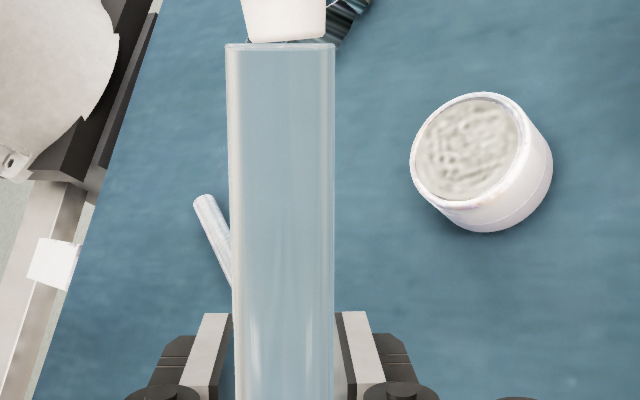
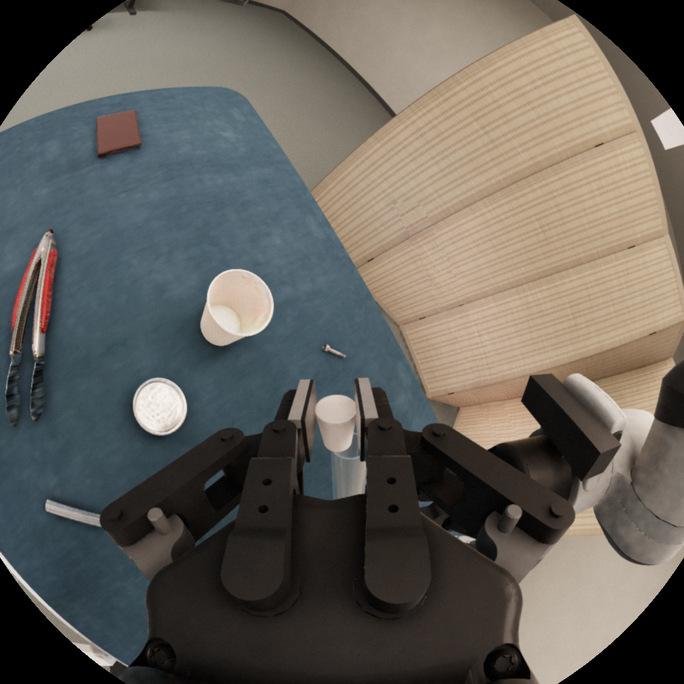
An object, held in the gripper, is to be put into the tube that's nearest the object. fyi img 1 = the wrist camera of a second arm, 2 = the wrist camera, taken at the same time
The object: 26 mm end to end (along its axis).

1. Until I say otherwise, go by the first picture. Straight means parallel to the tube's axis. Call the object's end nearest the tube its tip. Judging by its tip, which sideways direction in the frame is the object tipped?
Right
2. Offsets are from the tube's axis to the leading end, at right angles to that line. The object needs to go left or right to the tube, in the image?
Left
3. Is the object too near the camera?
No
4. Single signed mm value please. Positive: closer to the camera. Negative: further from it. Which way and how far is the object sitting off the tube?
-6.5
